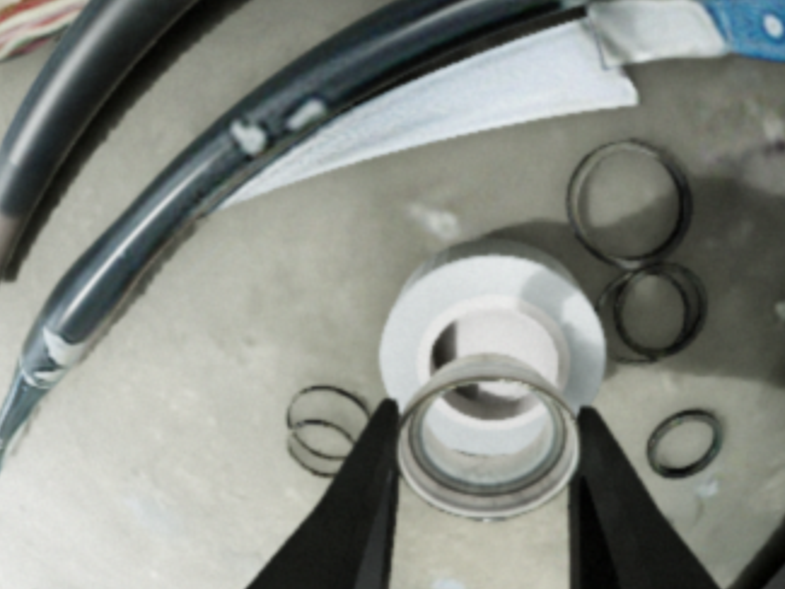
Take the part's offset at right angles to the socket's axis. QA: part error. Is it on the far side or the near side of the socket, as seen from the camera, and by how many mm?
Near side, 5.2 mm
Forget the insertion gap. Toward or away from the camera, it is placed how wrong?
Too much toward the camera
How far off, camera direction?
5.2 mm too close to the camera.
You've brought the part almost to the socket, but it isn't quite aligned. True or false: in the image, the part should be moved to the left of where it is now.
False
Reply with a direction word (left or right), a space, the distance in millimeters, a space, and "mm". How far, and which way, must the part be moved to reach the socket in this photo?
right 2.3 mm
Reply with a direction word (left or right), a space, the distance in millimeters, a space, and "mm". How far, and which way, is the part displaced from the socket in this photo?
left 2.3 mm
